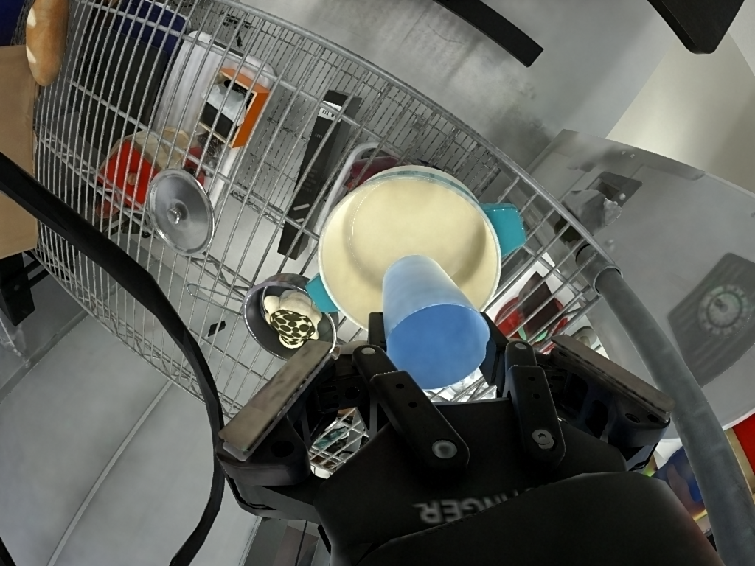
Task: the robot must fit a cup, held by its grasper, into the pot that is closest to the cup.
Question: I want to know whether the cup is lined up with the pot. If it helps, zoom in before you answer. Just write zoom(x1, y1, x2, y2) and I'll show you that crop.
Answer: zoom(280, 70, 610, 400)
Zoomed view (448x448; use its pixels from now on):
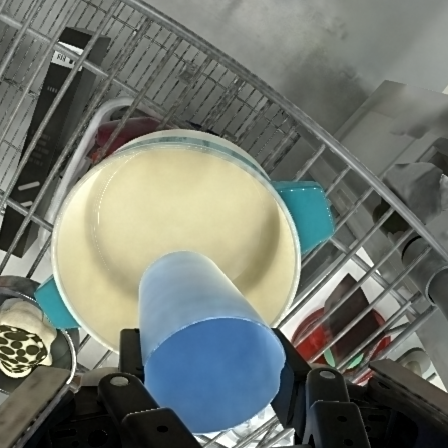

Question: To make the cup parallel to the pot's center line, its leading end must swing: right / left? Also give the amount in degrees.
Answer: 13° right

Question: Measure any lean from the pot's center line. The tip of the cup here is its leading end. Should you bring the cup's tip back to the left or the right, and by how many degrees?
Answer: The right, 13°

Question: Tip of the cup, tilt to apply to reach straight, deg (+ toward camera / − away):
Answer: 5°

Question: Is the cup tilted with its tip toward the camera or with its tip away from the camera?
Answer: It's tilted 5° with its tip away from the camera.

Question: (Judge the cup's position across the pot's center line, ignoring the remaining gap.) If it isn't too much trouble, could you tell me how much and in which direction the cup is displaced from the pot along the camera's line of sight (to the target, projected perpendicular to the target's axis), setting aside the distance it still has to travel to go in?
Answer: 1.7 mm toward the camera

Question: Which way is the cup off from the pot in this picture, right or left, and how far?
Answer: Right, 5.0 mm

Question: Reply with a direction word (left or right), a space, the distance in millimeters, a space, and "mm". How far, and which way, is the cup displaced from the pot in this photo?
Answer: right 5.0 mm

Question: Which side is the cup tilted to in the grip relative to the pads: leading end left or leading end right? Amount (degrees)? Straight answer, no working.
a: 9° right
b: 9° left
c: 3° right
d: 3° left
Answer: d
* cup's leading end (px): (181, 288)
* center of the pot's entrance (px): (173, 270)
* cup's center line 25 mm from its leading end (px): (191, 317)
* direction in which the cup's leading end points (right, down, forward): [-0.07, -0.45, 0.89]
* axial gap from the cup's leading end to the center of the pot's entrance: 18.4 mm
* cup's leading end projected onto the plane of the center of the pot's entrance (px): (183, 269)
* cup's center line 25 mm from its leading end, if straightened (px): (176, 320)
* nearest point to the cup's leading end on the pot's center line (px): (169, 290)
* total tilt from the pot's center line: 14°
